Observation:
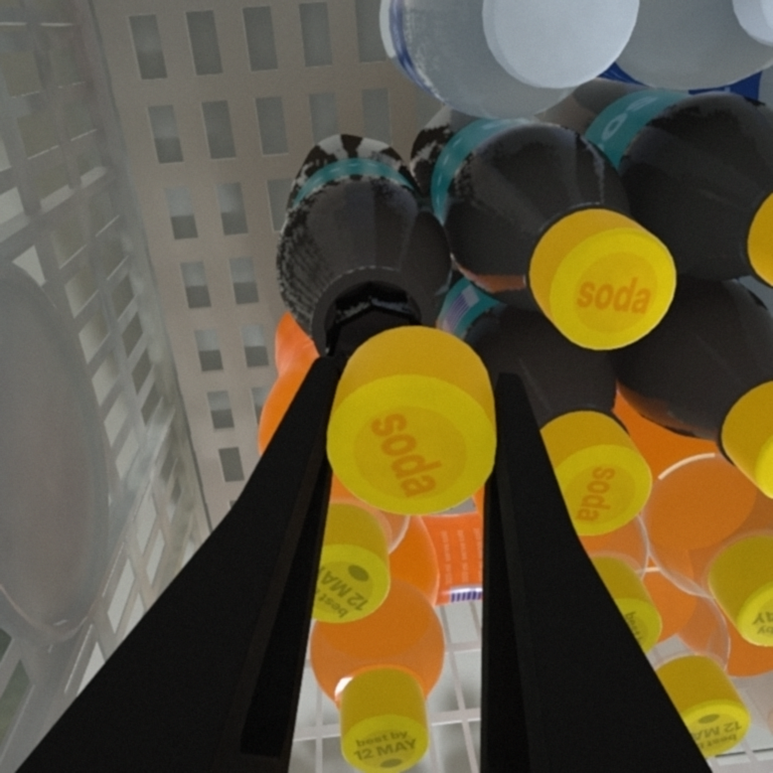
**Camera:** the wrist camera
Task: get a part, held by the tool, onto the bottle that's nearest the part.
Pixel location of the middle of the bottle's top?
(378, 353)
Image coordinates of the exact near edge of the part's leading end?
(402, 326)
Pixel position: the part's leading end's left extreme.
(341, 403)
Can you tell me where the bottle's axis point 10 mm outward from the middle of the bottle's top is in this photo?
(381, 373)
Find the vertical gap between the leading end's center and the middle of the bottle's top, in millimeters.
28 mm
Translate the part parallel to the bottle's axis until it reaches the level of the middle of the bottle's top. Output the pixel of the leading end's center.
(400, 335)
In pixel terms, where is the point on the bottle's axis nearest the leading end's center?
(388, 415)
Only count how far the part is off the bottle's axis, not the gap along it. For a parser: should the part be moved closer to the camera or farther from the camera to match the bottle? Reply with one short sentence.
It should be moved farther from the camera.
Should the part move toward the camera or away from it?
away
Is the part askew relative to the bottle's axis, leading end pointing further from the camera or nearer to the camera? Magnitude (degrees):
nearer, 1 degree
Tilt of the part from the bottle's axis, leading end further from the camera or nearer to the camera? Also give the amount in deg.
nearer, 1 degree
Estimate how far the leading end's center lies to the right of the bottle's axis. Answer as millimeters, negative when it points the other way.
6
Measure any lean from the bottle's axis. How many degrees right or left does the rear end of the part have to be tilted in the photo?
9° right.
